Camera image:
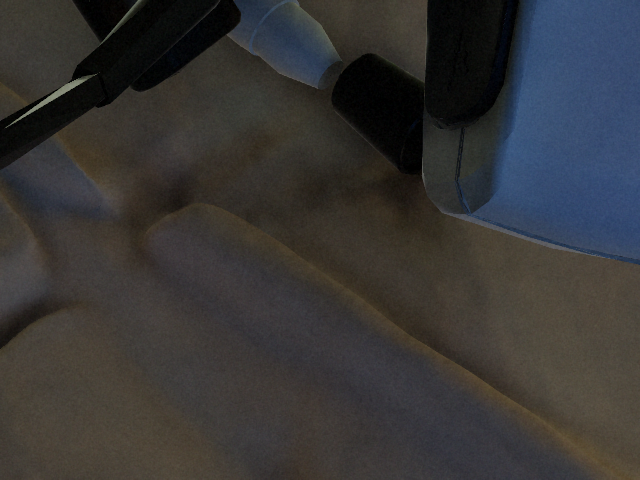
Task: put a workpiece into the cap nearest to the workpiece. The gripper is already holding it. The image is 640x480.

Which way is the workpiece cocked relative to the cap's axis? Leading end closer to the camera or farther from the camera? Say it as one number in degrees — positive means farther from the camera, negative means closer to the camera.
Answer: 8

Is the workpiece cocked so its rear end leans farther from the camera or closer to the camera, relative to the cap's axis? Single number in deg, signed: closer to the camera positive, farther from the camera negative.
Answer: 8

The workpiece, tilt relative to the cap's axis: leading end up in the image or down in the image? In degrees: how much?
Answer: Down, 3°

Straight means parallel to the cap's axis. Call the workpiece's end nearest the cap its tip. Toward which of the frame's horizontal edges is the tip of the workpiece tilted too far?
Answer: Toward the bottom edge

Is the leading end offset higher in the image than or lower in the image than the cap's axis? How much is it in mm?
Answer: Lower, 2.1 mm

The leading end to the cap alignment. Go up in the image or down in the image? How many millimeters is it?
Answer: Up, 2.1 mm

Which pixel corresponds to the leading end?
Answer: [330, 75]

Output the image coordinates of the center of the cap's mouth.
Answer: [356, 83]

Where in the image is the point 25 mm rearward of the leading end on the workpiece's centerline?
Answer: [253, 9]

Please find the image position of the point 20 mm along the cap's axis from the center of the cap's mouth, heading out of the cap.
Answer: [295, 37]

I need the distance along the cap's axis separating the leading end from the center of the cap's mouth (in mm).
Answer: 6.0 mm

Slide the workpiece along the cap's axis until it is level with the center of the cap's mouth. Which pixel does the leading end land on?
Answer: [349, 89]
